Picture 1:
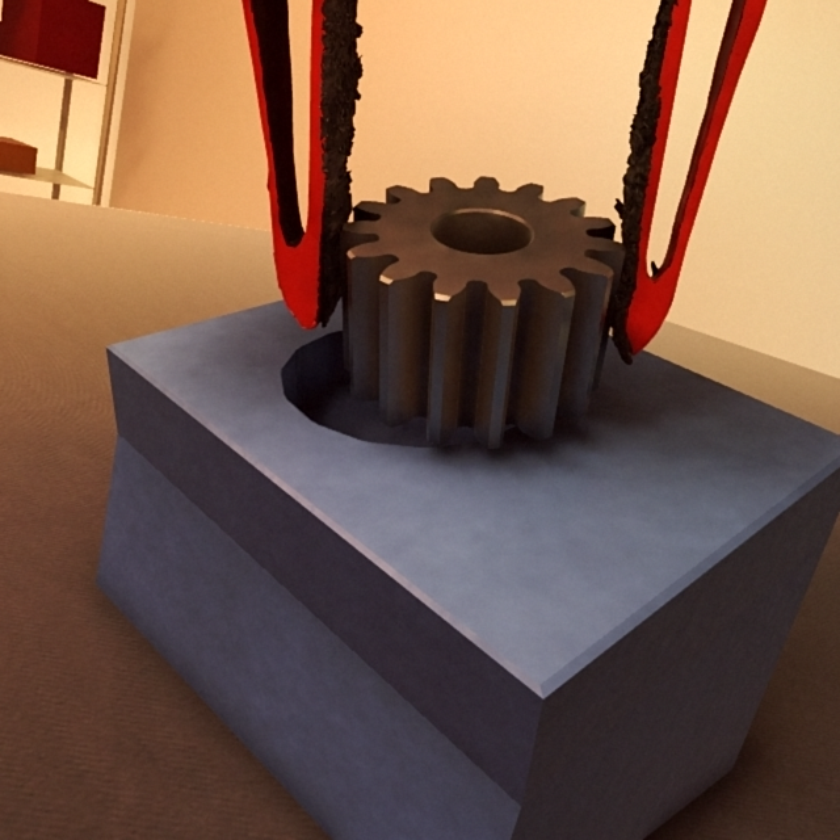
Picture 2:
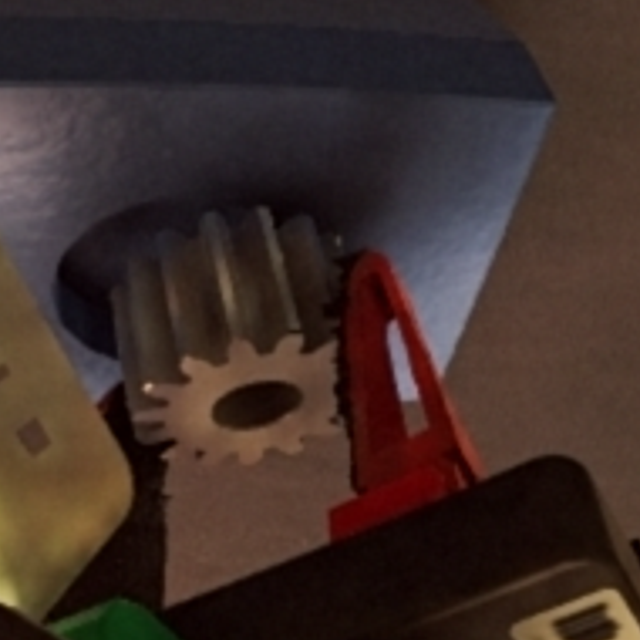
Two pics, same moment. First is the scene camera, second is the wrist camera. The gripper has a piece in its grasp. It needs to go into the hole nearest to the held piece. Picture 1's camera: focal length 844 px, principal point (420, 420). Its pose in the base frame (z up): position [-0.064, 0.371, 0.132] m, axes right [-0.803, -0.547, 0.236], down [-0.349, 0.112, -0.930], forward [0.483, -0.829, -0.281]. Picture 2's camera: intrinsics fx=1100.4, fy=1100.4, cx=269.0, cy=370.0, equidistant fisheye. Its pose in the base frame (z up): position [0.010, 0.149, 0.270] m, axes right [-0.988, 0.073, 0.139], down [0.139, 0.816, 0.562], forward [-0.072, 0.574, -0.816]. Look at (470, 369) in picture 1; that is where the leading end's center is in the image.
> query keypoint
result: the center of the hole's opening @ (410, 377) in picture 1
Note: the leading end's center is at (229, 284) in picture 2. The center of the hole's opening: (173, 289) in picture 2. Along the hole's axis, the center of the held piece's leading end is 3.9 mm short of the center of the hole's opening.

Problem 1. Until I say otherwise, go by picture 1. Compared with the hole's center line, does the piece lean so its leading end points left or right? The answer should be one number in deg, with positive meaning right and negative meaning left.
+2
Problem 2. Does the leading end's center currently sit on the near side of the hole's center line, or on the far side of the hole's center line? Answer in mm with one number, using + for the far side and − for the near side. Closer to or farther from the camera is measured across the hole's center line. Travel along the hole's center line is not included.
-2.4
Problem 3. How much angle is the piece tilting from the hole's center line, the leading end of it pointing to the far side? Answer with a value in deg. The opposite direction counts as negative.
+7
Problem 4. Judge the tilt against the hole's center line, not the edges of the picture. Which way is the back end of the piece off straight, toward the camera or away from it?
Toward the camera, by 7°.
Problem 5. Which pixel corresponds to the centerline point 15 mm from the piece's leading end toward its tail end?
(477, 290)
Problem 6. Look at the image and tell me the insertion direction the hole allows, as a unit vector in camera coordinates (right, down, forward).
[-0.07, 0.86, 0.51]
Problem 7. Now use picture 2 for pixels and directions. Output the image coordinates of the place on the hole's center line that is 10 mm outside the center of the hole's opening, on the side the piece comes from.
(179, 330)
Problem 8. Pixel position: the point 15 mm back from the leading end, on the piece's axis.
(245, 354)
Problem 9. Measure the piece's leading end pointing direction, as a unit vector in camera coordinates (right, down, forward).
[-0.20, -0.84, 0.51]
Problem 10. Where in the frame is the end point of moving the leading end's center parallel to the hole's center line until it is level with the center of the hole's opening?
(226, 268)
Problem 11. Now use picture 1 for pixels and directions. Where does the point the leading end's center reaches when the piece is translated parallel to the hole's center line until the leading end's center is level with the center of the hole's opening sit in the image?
(468, 389)
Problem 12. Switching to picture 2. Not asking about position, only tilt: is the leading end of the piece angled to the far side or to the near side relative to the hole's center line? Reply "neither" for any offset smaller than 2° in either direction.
Near side
